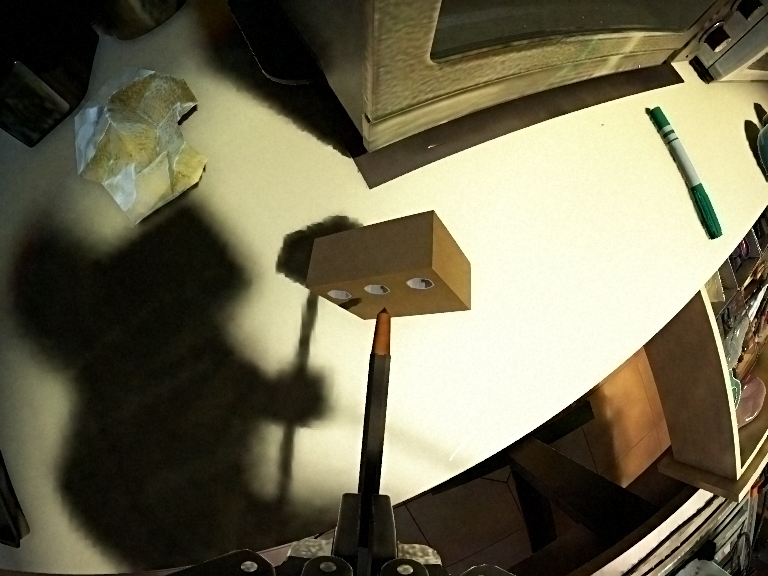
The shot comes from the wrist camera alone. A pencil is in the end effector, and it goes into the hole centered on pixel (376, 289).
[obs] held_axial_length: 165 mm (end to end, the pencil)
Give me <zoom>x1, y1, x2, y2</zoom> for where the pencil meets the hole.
<zoom>340, 240, 480, 380</zoom>
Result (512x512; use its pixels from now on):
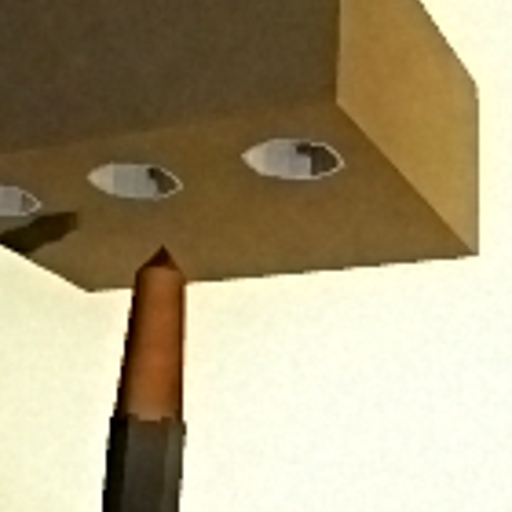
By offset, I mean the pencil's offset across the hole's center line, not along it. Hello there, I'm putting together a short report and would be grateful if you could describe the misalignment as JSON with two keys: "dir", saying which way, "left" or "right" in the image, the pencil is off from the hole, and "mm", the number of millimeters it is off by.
{"dir": "right", "mm": 4}
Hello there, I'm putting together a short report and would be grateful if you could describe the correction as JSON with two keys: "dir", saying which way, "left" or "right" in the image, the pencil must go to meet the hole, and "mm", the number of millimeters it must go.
{"dir": "left", "mm": 4}
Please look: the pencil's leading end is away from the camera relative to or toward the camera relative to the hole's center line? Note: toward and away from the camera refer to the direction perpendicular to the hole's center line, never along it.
Toward
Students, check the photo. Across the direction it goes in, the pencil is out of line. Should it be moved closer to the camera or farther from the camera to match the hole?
Farther
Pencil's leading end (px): (163, 245)
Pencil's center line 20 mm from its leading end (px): (146, 438)
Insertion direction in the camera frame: [0.09, -0.92, 0.38]
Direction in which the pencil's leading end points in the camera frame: [0.08, -0.95, 0.30]
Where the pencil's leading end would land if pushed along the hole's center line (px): (170, 164)
